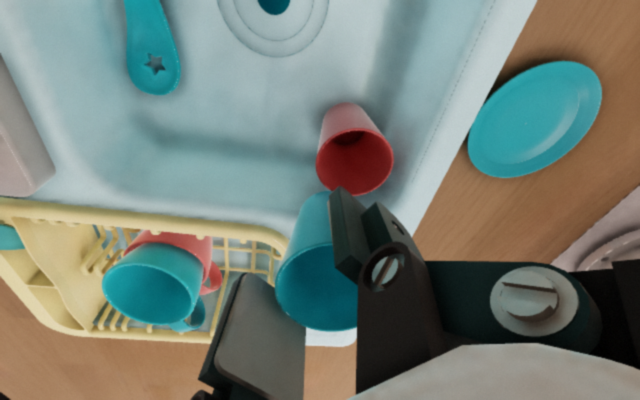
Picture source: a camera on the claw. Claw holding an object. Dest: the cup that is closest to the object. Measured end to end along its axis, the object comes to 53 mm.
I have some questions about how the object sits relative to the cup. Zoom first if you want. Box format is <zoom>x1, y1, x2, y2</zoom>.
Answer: <zoom>180, 70, 500, 390</zoom>
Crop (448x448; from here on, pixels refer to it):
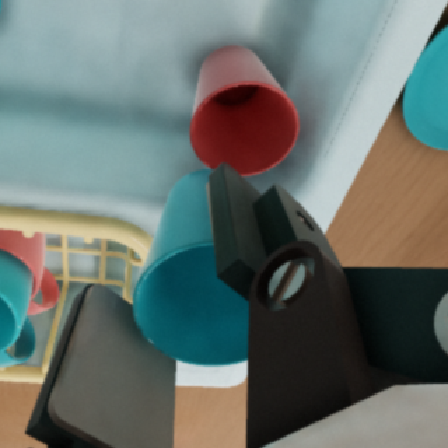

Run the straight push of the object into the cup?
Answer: No. Swing the object's tail end 12 deg away from the viewer, pivoting on its leading end. Shift the object 17.5 mm to the right and 18.2 mm toward the viewer. Then push it straight in.

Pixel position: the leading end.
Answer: (207, 206)

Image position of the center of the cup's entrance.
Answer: (244, 133)

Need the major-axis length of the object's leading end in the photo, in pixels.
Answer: 83 px

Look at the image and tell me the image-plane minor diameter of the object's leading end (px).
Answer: 72 px

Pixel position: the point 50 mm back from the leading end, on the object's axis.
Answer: (214, 300)

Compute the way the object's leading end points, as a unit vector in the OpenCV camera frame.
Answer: [0.00, -0.43, 0.90]

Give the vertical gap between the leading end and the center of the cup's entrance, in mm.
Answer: 18.2 mm

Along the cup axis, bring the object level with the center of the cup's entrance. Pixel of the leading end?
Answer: (205, 177)

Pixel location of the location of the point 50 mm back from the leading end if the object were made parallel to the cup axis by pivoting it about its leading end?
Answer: (216, 327)

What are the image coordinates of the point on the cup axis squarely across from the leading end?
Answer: (250, 160)

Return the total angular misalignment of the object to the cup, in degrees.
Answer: 13 deg
